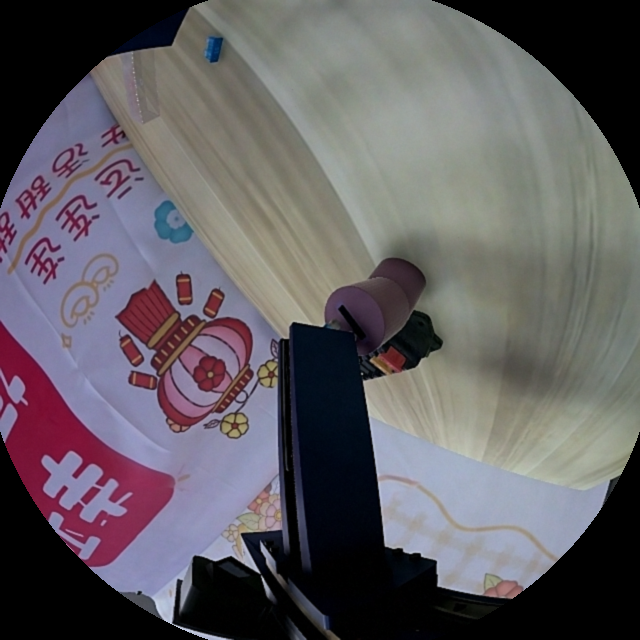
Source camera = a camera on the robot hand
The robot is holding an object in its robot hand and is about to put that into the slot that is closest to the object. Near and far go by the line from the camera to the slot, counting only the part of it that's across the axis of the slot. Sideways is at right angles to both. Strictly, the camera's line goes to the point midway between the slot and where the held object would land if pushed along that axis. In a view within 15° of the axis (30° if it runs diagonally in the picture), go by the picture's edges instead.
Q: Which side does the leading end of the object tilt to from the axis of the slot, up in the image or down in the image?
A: Up

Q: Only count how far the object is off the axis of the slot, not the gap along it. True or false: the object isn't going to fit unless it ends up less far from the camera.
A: True

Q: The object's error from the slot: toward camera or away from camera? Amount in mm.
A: Away from camera, 2.5 mm.

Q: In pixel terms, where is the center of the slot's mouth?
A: [351, 322]

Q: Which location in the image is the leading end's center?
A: [345, 326]

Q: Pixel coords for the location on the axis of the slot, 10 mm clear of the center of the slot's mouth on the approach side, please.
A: [339, 329]

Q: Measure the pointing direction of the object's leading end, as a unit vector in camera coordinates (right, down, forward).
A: [0.46, -0.61, 0.65]

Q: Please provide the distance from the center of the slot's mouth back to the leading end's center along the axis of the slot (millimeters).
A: 2.4 mm

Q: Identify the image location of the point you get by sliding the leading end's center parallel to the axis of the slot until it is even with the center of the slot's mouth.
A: [348, 325]
